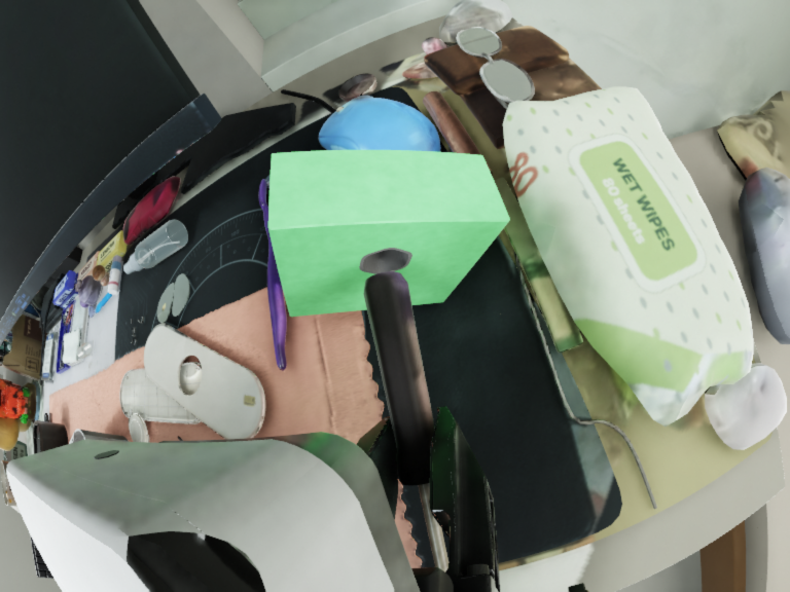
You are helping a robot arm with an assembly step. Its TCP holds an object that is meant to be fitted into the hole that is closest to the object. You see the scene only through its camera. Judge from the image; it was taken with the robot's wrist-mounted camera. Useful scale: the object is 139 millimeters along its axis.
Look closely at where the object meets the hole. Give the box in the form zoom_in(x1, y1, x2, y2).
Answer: zoom_in(280, 170, 520, 410)
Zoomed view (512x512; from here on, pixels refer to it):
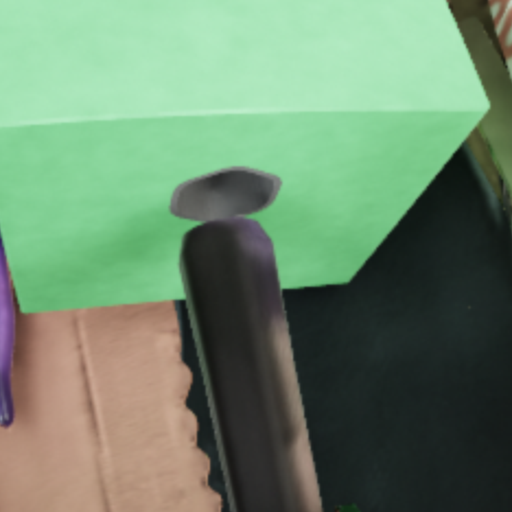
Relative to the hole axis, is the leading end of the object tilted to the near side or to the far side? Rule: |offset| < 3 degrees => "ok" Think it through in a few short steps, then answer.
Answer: If it were straight, the object would be seen about 65° from end-on
It's seen about 69° from end-on
Its back end leans 69 - 65 = 4° to the far side, so its leading end points to the near side
Answer: Near side
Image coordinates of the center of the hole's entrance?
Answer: (225, 196)
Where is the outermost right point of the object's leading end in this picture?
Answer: (258, 218)
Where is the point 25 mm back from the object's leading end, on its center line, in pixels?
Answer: (243, 347)
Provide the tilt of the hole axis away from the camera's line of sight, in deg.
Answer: 63
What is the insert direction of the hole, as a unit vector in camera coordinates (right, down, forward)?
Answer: [-0.17, -0.91, 0.37]
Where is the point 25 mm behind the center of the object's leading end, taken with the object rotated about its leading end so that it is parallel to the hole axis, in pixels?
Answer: (241, 345)
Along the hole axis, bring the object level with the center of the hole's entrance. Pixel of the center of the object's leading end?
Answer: (214, 198)
